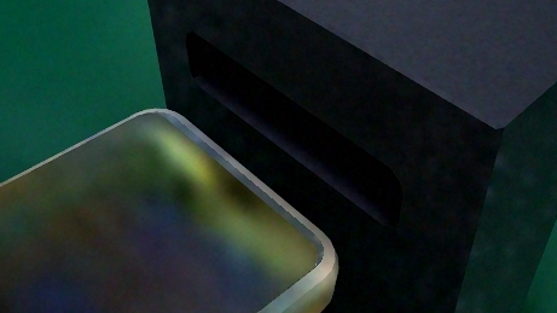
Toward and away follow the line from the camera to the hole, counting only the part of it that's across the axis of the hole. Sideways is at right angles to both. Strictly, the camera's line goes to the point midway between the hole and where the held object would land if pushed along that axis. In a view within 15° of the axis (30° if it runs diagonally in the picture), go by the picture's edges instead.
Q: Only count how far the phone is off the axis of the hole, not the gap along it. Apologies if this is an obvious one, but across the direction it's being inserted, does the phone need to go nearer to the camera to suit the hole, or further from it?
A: nearer
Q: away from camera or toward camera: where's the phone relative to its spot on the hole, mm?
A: away from camera, 9.3 mm
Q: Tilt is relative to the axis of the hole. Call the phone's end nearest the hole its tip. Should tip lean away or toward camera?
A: toward
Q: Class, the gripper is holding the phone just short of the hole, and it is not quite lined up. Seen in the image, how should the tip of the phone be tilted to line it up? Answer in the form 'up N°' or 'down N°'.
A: up 3°
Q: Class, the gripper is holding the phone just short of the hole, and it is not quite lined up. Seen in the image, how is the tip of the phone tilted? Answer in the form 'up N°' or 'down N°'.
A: down 3°
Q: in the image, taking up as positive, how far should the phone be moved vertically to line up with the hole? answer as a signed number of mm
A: +6.6 mm
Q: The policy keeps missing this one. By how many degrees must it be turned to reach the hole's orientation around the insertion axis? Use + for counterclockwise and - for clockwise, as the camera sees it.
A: 2°
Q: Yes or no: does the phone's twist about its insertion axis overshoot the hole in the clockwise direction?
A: Yes
